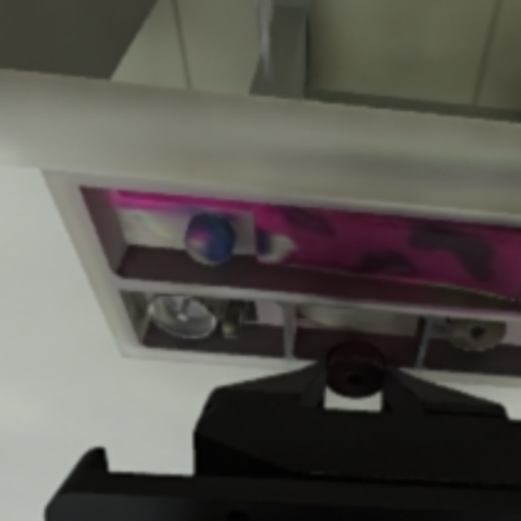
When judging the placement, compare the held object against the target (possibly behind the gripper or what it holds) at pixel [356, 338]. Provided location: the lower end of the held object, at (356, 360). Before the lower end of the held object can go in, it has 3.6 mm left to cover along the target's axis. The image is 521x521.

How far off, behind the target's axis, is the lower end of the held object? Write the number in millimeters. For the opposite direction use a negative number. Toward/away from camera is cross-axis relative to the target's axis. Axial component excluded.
7.7

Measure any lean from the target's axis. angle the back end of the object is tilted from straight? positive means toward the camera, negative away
+6°

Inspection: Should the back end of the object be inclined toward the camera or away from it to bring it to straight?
The back end should be inclined 6° away from the camera.

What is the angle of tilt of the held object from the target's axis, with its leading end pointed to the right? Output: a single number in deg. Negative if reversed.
0

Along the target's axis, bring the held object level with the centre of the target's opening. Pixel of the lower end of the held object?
(356, 352)

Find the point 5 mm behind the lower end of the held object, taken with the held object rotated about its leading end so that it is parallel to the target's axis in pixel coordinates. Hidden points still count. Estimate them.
(355, 372)
